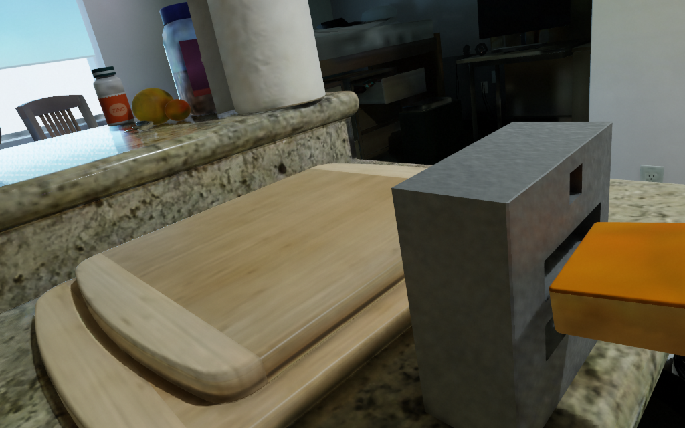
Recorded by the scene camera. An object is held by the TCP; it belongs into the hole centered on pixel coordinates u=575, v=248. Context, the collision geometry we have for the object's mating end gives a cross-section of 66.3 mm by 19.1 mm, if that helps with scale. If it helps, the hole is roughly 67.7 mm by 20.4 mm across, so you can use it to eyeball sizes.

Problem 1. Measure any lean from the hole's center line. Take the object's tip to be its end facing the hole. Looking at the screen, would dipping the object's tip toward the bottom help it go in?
No
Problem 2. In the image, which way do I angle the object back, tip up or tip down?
Tip up
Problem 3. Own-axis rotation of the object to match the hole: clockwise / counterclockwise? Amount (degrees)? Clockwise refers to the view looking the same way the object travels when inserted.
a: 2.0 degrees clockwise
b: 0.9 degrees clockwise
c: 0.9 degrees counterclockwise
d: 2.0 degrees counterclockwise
d
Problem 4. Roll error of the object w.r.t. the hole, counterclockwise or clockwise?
Clockwise
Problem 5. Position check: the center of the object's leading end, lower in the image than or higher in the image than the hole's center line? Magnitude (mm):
Lower, 9.8 mm
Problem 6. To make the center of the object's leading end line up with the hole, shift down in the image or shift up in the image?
Up
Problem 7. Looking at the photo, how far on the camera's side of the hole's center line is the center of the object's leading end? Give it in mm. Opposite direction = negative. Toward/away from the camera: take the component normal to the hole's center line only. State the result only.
21.4
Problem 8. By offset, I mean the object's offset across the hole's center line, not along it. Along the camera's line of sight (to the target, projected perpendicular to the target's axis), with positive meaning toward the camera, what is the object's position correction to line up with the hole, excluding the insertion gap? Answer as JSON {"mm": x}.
{"mm": -21.4}
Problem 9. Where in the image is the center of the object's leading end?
[575, 271]
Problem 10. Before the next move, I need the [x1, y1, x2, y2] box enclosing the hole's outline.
[544, 201, 600, 303]
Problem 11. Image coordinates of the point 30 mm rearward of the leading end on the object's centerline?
[664, 278]
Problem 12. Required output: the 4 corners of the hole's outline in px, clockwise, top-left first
[600, 201], [599, 237], [544, 303], [544, 261]
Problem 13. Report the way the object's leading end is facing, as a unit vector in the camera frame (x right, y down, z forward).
[-0.71, 0.00, 0.70]
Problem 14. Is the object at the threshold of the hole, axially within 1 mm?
No
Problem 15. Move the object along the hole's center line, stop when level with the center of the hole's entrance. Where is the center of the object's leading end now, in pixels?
[554, 266]
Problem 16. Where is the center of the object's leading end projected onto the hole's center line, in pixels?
[595, 252]
